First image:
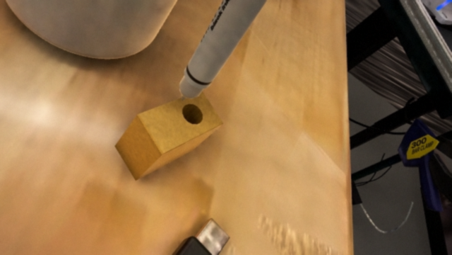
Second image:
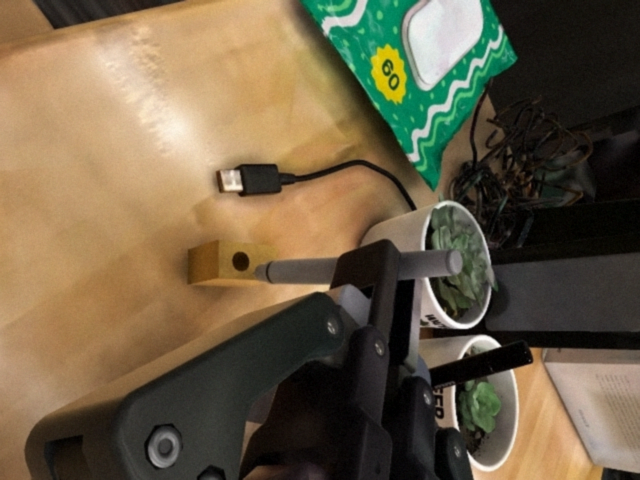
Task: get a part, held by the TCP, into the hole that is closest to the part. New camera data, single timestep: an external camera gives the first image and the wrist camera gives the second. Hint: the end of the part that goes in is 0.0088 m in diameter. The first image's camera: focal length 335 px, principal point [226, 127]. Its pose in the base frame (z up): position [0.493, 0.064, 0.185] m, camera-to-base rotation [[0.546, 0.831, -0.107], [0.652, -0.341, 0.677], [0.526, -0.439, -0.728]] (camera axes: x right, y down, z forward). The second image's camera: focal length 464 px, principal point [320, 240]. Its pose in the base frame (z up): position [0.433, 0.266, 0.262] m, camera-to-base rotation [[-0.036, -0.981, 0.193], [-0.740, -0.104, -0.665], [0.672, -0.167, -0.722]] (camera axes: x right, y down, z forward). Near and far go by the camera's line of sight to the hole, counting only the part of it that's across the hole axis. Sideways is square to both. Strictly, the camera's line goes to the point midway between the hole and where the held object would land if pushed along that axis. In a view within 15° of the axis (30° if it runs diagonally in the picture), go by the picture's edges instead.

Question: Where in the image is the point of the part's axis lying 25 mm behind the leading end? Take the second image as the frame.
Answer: [287, 271]
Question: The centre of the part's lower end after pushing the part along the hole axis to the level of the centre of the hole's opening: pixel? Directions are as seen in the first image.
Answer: [178, 104]
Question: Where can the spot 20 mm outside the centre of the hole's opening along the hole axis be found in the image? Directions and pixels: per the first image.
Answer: [217, 88]
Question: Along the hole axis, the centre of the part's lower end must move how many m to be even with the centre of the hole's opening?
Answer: 0.004 m
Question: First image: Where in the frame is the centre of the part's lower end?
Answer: [182, 99]
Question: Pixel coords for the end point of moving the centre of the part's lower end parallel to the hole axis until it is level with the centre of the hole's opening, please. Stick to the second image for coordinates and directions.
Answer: [247, 274]
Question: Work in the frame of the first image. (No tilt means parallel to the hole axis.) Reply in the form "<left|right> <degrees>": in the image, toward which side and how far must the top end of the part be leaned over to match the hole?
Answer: right 5
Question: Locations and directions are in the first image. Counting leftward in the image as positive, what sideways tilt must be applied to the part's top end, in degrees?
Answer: -5°
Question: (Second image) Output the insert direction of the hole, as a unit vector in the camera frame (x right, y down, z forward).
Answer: [-0.67, 0.17, 0.72]
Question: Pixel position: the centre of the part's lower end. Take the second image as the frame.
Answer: [252, 273]
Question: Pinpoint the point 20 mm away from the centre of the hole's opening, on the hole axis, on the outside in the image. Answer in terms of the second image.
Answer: [266, 255]
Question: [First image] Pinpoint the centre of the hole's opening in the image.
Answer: [192, 114]
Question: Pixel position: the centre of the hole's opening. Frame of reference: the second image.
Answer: [240, 261]
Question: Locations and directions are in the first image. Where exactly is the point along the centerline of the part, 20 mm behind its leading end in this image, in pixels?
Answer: [203, 67]
